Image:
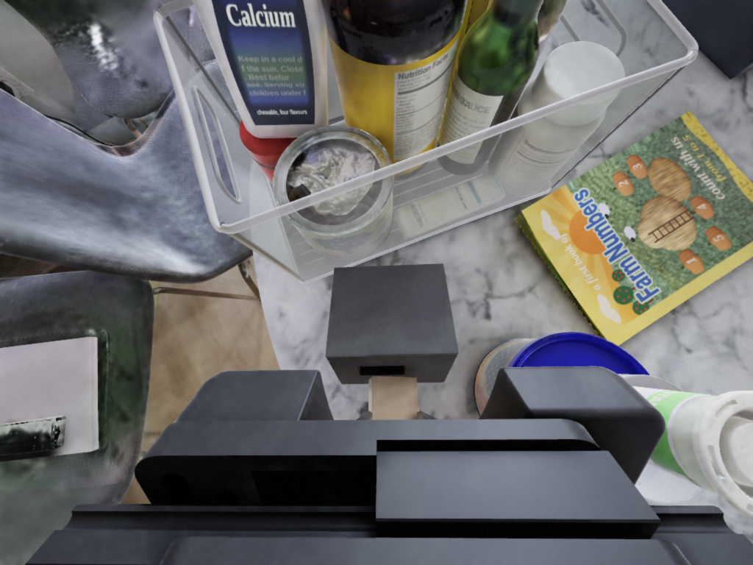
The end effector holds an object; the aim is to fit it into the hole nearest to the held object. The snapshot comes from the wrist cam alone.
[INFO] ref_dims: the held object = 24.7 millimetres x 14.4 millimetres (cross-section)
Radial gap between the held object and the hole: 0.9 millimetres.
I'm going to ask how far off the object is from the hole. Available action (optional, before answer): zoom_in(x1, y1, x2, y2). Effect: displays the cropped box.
zoom_in(330, 340, 450, 460)
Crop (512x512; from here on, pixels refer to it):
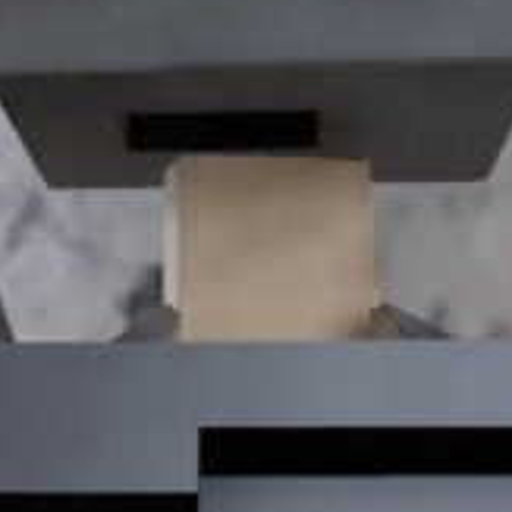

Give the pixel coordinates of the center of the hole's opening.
(219, 132)

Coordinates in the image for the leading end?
(264, 164)

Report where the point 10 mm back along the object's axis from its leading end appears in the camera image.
(266, 246)

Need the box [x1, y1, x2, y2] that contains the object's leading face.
[164, 154, 370, 173]

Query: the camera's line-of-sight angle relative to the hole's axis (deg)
73

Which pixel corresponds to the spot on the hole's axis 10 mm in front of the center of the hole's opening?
(220, 209)

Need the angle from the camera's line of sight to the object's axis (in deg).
82

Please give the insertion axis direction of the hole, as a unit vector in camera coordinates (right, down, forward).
[0.00, -0.82, 0.57]

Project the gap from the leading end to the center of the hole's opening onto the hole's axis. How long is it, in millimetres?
4 mm

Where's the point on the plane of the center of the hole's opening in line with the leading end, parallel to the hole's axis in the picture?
(263, 132)

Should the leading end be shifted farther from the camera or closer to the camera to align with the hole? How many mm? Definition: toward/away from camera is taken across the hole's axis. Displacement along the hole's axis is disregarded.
0 mm

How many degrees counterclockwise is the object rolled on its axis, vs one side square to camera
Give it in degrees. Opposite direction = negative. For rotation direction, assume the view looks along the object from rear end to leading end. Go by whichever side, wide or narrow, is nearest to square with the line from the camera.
-11

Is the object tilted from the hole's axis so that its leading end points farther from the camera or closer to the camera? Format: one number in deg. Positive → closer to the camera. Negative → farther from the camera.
8

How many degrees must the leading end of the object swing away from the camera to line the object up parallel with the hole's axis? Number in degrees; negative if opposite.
8

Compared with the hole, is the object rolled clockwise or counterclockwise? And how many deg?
12° clockwise

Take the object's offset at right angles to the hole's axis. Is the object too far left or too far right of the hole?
right

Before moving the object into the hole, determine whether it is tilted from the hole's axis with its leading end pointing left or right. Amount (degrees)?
0°

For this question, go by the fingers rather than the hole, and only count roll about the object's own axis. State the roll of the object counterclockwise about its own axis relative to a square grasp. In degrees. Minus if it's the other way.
-10
